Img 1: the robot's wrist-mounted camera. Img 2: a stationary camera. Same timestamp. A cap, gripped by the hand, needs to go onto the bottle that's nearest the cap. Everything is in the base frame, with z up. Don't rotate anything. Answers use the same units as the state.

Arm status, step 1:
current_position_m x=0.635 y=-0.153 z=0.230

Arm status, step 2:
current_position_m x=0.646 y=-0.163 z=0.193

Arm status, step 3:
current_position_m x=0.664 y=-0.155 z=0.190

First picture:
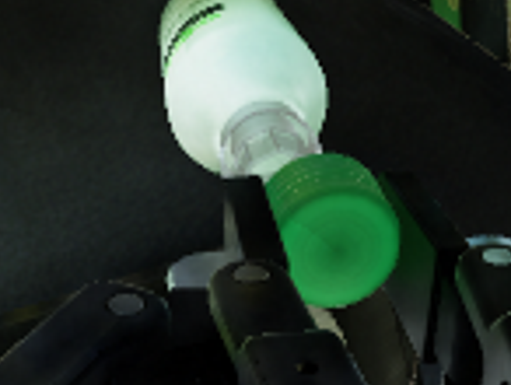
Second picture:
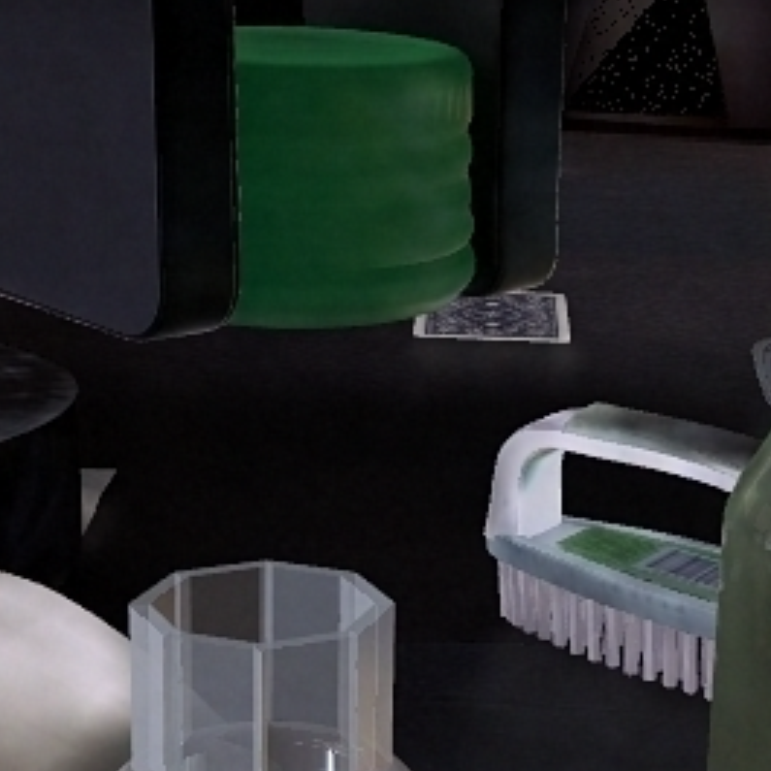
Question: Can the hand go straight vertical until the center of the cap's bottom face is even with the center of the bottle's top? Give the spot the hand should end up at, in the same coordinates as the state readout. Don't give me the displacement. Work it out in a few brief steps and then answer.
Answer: Now at x=0.664 y=-0.155 z=0.190
Move by x=0.000 y=0.000 z=-0.027
x: 0.664 + 0.000 = 0.664
y: -0.155 + 0.000 = -0.155
z: 0.190 - 0.027 = 0.163
Answer: x=0.664 y=-0.155 z=0.163

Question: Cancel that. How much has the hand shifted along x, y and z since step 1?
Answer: x=0.029 y=-0.002 z=-0.040
